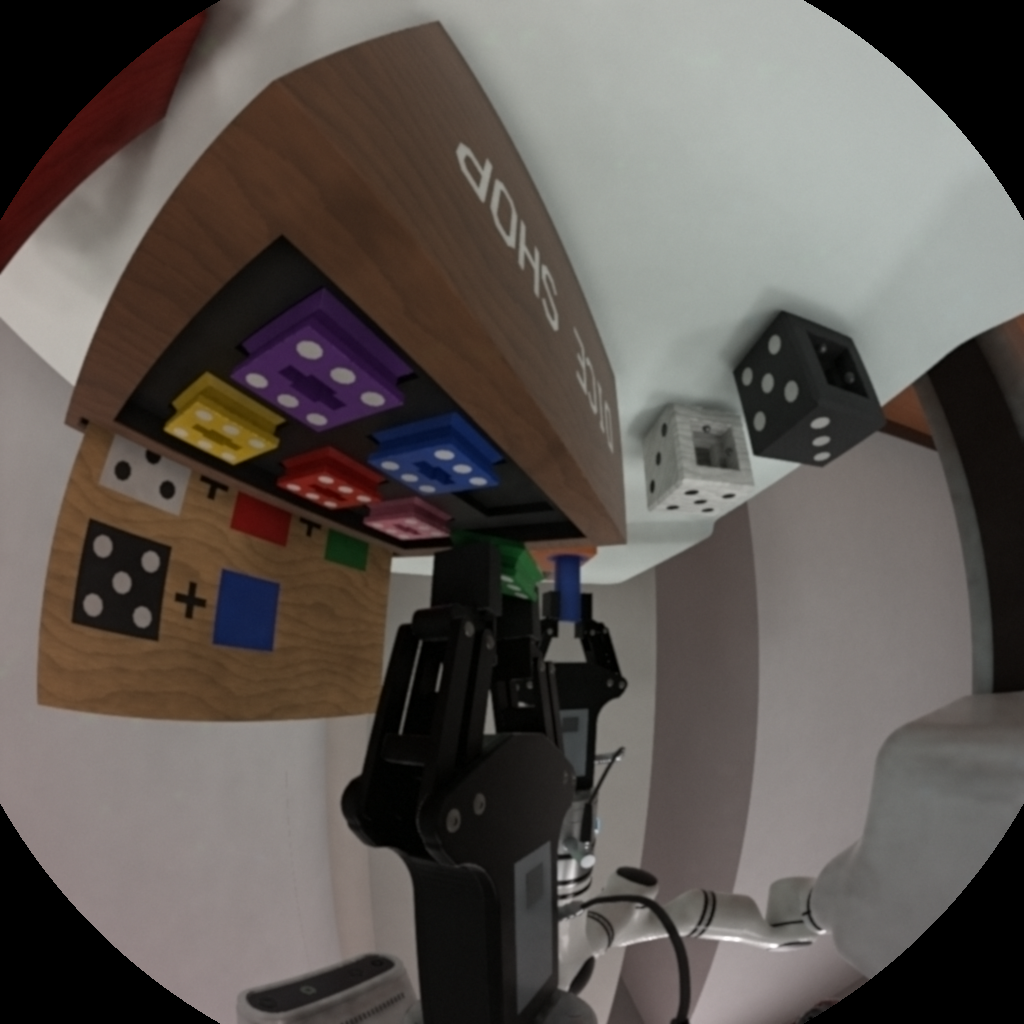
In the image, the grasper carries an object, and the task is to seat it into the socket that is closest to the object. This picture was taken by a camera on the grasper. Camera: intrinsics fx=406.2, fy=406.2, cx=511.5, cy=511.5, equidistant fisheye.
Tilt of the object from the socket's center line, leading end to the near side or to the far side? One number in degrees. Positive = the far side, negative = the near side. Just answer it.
+5

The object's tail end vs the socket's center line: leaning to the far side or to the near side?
near side

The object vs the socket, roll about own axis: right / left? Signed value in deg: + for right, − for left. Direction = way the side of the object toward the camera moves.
+5

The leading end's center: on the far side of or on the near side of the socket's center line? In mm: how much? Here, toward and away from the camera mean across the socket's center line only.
4.3 mm to the near side

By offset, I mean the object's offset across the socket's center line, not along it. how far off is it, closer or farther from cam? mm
closer, 4.3 mm

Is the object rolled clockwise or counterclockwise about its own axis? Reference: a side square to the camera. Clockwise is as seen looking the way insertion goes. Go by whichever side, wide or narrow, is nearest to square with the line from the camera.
counterclockwise

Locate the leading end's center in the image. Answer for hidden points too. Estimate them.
x=501, y=550

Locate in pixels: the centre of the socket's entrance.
x=504, y=501

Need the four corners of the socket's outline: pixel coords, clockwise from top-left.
x=448, y=492, x=527, y=481, x=556, y=510, x=487, y=517

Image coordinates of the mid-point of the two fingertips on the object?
x=490, y=572

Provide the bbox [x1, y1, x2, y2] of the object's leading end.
[454, 527, 544, 571]

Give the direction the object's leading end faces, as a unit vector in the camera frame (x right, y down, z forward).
[0.32, -0.87, 0.38]

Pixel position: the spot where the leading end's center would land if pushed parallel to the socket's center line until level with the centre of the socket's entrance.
x=504, y=497
